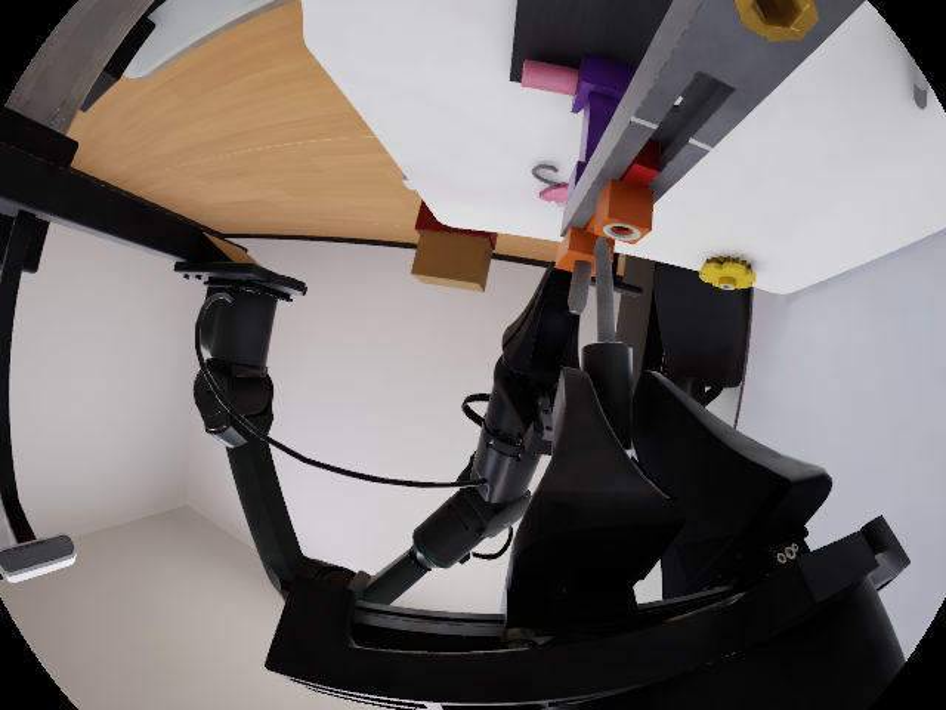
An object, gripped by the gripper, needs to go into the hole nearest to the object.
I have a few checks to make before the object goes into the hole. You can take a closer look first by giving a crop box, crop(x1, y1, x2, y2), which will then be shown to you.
crop(510, 180, 690, 360)
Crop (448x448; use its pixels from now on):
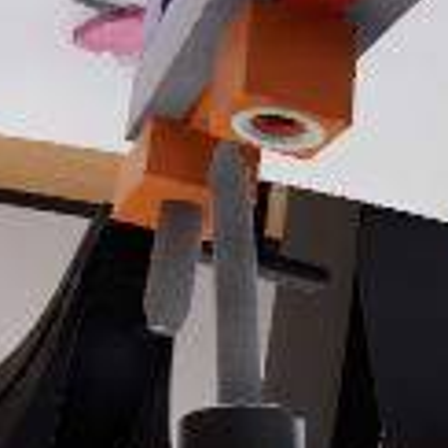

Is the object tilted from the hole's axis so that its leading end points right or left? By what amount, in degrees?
11° left

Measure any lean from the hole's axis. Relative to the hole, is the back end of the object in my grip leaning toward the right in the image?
Yes
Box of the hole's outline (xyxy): [246, 115, 309, 143]

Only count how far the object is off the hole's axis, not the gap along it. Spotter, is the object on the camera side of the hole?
Yes
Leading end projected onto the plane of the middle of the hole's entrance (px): (230, 99)
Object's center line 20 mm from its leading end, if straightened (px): (208, 272)
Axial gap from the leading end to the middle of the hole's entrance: 6.9 mm
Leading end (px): (225, 141)

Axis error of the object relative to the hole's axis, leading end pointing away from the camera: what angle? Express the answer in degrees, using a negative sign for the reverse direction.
5

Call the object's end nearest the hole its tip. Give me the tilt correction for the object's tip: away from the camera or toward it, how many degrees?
Toward the camera, 5°
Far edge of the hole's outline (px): (275, 142)
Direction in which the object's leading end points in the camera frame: [0.05, -0.99, 0.16]
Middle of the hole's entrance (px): (278, 129)
